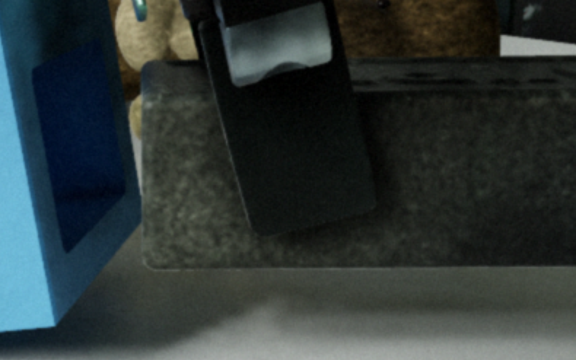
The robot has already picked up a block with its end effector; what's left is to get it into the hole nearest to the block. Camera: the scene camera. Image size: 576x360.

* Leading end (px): (141, 157)
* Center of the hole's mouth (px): (83, 137)
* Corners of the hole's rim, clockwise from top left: (29, 69), (100, 36), (126, 192), (64, 257)
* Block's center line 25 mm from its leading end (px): (272, 156)
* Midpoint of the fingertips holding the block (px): (296, 196)
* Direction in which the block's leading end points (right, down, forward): [-1.00, 0.01, 0.03]
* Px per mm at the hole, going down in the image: 5.2
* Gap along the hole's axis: 10.7 mm
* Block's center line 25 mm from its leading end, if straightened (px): (270, 140)
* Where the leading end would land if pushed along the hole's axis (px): (88, 164)
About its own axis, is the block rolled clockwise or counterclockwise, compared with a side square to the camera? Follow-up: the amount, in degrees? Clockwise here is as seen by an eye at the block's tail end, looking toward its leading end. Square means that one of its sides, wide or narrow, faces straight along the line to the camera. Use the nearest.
12° counterclockwise
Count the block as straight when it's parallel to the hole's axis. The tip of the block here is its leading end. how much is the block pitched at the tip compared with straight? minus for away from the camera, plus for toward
+13°
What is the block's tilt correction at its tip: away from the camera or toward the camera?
The tip needs 13° away from the camera.
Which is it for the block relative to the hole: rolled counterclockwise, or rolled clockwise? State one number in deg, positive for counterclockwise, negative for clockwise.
1
